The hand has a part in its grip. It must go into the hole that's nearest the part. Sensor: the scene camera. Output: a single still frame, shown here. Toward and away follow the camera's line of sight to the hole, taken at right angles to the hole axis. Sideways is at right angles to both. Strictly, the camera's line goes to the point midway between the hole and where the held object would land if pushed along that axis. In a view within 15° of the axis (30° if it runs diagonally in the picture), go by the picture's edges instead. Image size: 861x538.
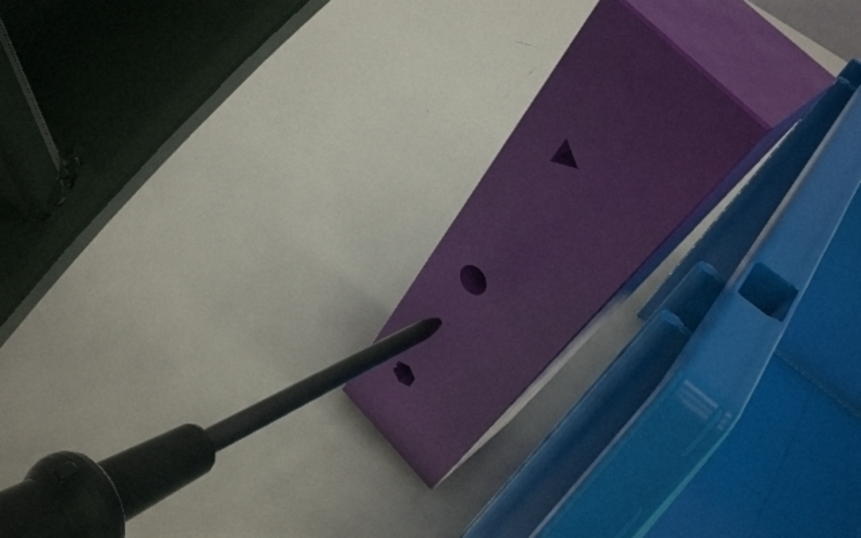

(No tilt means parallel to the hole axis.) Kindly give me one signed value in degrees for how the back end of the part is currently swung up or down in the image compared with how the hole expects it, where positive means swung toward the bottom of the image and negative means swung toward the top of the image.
-4°
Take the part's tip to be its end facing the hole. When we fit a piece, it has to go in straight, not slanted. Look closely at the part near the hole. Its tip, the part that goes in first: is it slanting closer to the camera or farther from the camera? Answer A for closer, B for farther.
B
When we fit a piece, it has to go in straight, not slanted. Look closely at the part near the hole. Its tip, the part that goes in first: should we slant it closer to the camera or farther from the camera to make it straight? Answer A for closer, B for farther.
A
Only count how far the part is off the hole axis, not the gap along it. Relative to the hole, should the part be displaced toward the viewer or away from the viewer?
Toward the viewer
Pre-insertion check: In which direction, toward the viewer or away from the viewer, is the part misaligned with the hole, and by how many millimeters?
Away from the viewer, 6 mm
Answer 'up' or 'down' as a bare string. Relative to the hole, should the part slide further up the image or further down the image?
up
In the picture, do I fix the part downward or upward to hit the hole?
Fix it upward in the picture.
